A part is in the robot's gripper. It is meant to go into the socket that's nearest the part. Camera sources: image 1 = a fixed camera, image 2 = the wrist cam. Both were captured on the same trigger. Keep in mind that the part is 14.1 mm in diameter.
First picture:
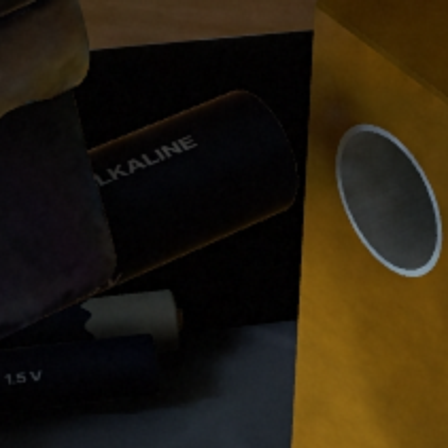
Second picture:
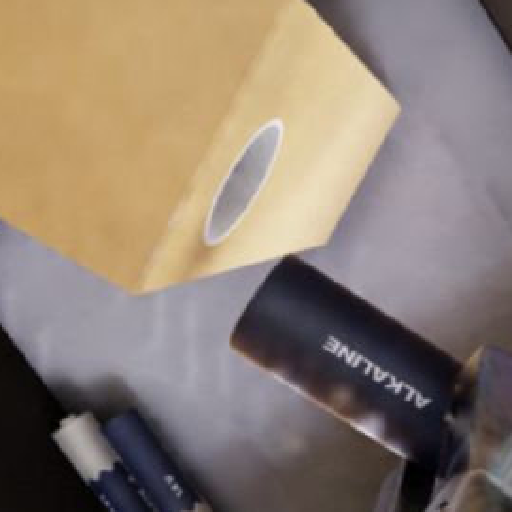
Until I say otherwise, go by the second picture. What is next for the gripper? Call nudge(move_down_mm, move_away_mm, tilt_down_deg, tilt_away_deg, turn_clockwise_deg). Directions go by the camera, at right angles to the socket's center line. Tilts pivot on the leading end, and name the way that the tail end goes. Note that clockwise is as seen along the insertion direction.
nudge(-11.6, 2.3, -2, -2, 0)

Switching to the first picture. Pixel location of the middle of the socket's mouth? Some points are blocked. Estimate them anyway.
(387, 201)

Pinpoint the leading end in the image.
(262, 149)

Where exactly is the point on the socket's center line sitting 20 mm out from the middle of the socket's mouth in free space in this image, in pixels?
(244, 269)

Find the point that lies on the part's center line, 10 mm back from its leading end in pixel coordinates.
(186, 182)

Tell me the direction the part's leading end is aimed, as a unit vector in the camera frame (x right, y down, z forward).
[0.78, -0.42, 0.47]

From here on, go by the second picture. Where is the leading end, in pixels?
(258, 299)

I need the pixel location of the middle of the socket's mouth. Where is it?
(244, 183)

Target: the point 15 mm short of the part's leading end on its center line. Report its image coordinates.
(361, 364)

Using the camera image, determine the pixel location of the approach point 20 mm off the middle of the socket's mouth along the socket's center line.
(382, 265)

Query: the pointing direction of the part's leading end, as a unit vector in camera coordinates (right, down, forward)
[-0.84, -0.54, -0.11]

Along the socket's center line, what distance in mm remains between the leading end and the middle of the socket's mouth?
9.1 mm

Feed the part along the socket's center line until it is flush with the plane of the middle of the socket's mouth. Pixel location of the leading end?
(193, 261)

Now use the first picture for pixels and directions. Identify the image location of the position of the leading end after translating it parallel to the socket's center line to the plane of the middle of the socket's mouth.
(326, 121)
